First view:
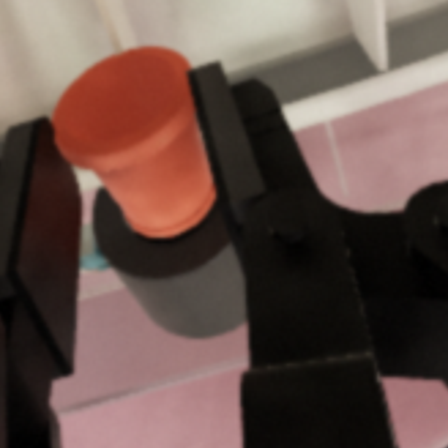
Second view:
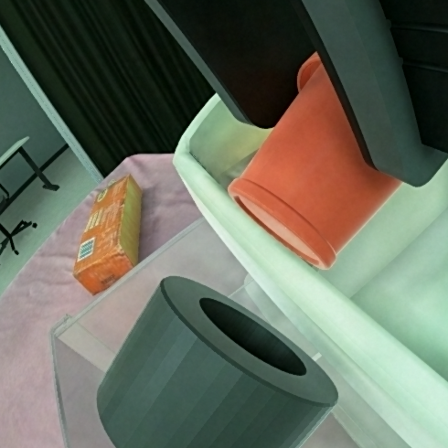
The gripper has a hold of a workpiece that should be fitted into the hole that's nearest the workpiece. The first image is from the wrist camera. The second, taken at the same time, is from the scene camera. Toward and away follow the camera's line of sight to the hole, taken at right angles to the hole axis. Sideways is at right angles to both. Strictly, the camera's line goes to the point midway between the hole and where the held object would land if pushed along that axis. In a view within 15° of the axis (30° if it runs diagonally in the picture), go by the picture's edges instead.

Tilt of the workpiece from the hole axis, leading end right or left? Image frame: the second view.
Left

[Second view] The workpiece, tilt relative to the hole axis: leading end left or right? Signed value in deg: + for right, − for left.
-4

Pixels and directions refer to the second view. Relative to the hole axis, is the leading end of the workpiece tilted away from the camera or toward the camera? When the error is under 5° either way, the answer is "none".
none

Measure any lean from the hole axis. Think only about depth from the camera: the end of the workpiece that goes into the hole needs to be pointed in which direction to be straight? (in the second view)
Away from the camera

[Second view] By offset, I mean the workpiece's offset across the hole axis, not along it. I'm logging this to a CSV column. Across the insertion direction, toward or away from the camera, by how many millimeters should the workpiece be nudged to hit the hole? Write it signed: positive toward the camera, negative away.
-15.2
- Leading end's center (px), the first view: (171, 195)
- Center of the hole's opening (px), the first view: (171, 191)
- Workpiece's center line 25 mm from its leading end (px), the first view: (129, 111)
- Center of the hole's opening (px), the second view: (254, 335)
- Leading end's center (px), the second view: (276, 231)
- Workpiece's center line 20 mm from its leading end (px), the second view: (346, 143)
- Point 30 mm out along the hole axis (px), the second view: (335, 217)
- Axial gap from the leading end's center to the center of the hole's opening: 19.6 mm
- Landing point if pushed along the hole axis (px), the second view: (209, 328)
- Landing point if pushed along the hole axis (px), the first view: (200, 243)
